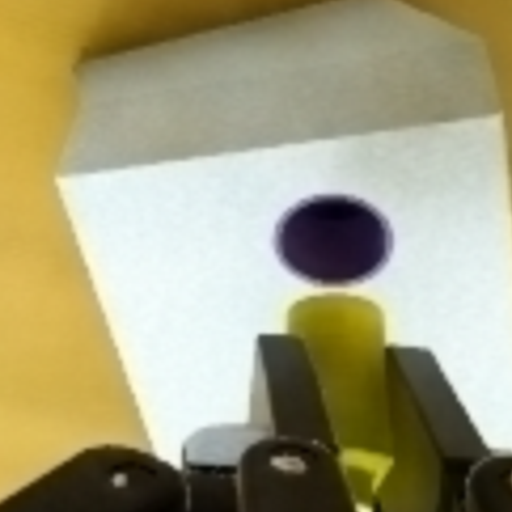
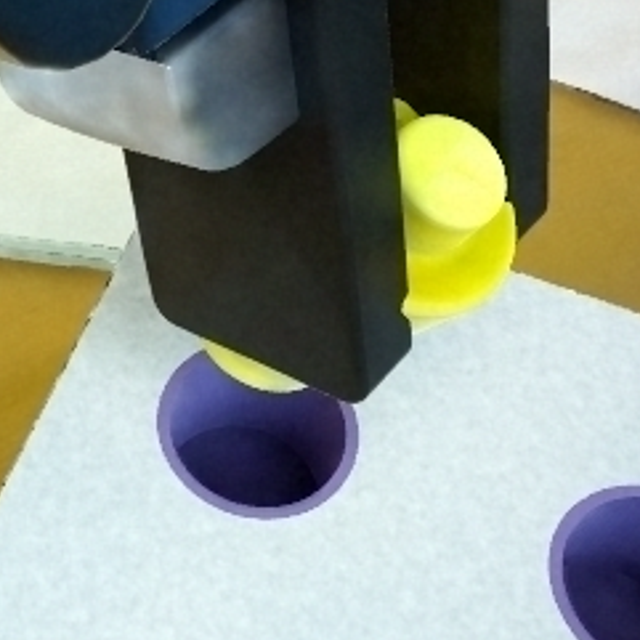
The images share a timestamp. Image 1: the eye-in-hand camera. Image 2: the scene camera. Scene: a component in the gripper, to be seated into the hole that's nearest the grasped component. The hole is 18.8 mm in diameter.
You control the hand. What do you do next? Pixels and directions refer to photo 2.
Tilt the component's rear end 20° left and 5° away from the camera, pivoting on its leading end. Shift the component 2 mm right and 1 mm toward the camera. Then push it straight in.
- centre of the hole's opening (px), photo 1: x=332, y=242
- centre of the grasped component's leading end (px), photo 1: x=334, y=316
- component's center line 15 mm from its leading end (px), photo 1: x=337, y=403
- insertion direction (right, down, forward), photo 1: [0.15, -0.54, 0.83]
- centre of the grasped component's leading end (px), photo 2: x=266, y=311
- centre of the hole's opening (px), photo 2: x=256, y=425
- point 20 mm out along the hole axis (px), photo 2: x=279, y=331
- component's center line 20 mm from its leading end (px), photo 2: x=372, y=229
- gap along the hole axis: 22 mm
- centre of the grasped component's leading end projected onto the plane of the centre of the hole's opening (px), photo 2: x=243, y=416
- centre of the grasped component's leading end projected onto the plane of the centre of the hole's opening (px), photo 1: x=333, y=234

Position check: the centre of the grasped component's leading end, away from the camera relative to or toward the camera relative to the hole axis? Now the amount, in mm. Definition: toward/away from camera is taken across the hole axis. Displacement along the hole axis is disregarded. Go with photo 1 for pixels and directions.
toward, 2 mm

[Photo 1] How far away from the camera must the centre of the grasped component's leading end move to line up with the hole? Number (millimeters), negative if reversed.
2

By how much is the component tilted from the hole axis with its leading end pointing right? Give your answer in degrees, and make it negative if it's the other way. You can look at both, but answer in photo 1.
-1
